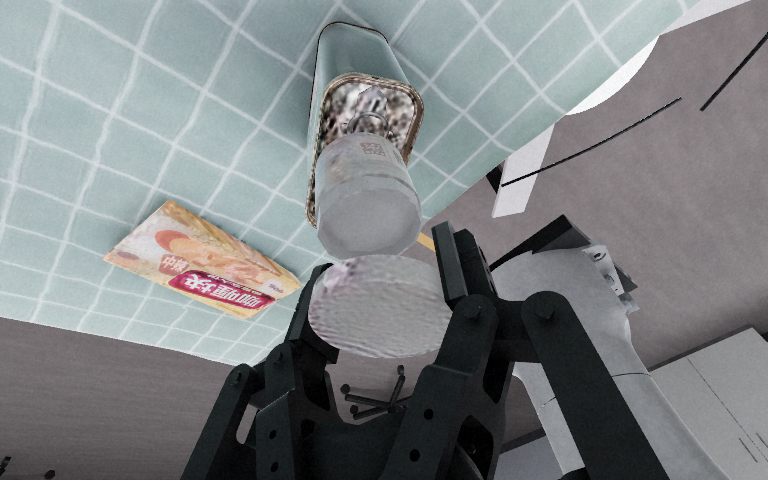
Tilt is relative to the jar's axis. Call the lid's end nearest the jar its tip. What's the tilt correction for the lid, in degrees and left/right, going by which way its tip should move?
12° left
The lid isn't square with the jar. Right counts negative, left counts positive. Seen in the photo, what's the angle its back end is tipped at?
12°
